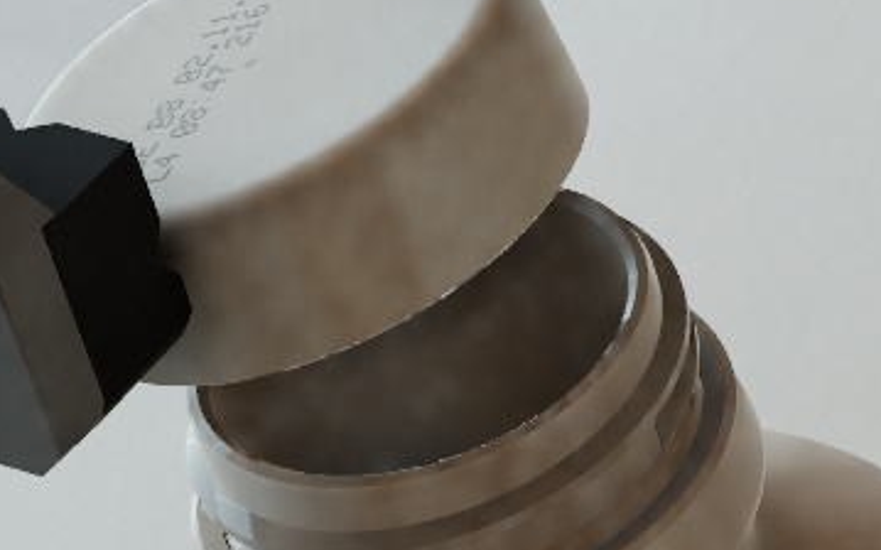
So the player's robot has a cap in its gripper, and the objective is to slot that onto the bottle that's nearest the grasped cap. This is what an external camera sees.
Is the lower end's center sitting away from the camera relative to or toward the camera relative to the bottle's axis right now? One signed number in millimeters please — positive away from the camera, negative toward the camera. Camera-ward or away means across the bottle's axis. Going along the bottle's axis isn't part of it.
7

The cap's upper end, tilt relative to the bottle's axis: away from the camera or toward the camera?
away

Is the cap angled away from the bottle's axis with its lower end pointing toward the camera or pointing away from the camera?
toward

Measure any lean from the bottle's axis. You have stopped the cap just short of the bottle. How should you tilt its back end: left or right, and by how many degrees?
Right, 6°

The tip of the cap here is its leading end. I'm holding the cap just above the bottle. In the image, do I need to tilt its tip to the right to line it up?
No

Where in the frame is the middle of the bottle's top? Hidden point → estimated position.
(414, 325)

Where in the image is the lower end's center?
(331, 214)

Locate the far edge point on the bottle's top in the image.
(366, 198)

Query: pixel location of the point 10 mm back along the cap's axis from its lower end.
(270, 96)

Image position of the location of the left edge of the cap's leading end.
(79, 337)

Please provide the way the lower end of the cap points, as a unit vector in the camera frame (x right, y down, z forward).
[0.42, 0.77, 0.48]

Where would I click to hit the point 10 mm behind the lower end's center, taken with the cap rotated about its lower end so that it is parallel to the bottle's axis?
(288, 98)

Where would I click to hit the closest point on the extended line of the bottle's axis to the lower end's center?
(388, 256)

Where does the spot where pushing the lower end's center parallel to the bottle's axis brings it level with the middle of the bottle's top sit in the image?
(357, 283)
